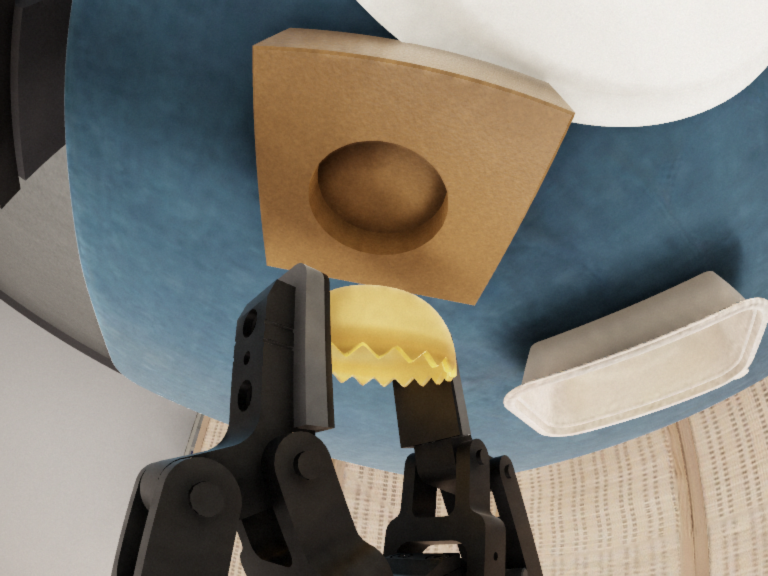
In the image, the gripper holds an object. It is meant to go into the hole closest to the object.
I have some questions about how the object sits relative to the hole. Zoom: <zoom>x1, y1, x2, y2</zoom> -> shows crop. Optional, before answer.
<zoom>170, 60, 550, 440</zoom>
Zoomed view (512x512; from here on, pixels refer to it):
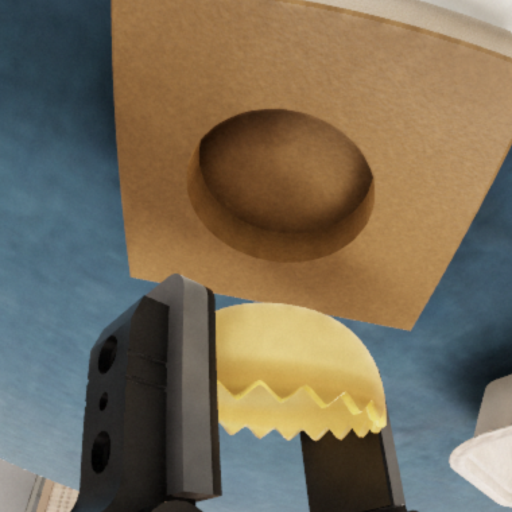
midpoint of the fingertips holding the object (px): (263, 360)
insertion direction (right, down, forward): [0.11, -0.76, 0.64]
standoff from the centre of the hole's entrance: 37 mm
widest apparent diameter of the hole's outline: 190 px
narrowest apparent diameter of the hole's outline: 151 px
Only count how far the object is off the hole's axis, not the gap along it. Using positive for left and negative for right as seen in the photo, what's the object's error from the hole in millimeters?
-5 mm
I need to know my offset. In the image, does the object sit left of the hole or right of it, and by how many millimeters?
Right of it, 5 mm
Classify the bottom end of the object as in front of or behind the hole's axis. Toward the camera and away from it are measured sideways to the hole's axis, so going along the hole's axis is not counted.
behind
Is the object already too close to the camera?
No
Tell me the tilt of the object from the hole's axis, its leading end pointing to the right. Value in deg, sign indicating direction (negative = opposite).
-5
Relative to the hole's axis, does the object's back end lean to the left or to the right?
right
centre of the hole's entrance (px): (278, 194)
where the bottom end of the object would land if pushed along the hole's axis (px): (294, 215)
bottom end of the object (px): (275, 324)
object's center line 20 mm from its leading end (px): (268, 417)
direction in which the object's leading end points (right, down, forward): [0.07, -0.91, 0.40]
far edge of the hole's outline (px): (267, 260)
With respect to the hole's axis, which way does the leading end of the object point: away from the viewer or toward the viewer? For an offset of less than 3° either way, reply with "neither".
toward
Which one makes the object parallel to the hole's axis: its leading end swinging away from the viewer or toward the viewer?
away
